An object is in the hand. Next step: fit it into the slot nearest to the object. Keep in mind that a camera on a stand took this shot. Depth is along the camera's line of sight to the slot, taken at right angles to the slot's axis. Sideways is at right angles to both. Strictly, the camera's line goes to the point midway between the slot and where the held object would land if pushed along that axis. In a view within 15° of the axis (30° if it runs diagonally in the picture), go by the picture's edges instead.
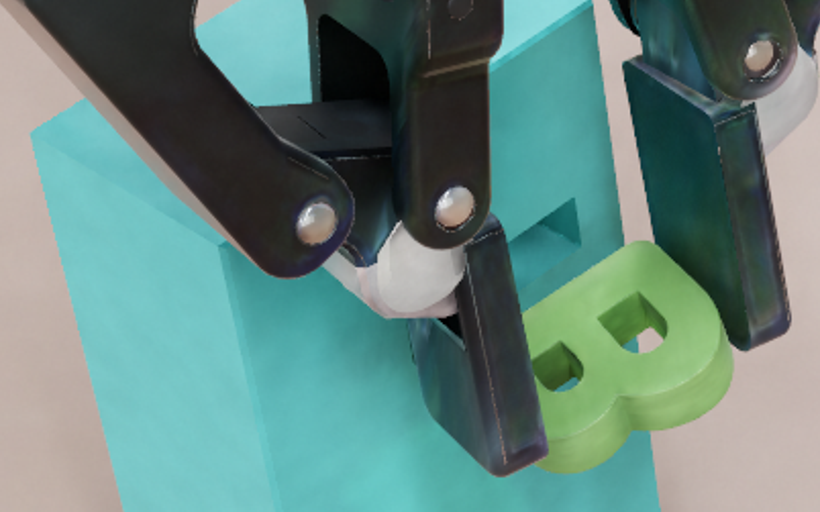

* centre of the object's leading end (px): (557, 312)
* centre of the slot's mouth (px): (495, 279)
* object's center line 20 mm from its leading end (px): (636, 401)
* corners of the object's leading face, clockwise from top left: (456, 354), (641, 233), (656, 270), (473, 390)
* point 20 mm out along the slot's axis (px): (598, 338)
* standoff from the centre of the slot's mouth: 13.2 mm
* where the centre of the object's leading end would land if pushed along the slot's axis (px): (489, 273)
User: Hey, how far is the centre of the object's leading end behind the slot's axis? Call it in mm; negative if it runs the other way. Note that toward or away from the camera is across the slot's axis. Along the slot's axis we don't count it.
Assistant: -1.8
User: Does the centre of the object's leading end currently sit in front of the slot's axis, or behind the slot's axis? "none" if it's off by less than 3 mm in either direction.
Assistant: none
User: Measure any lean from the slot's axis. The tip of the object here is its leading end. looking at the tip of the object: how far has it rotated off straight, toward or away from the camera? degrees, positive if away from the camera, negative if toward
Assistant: +5°
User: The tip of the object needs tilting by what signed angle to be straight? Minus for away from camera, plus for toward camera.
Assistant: +5°
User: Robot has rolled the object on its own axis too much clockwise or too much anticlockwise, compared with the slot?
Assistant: anticlockwise
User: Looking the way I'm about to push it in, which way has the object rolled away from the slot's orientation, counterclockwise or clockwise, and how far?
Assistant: Counterclockwise, 13°.
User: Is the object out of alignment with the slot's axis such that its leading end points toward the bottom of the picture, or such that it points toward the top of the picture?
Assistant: up
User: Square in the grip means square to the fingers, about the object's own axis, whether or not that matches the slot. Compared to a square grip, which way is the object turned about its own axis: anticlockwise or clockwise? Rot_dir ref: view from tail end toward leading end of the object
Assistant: anticlockwise
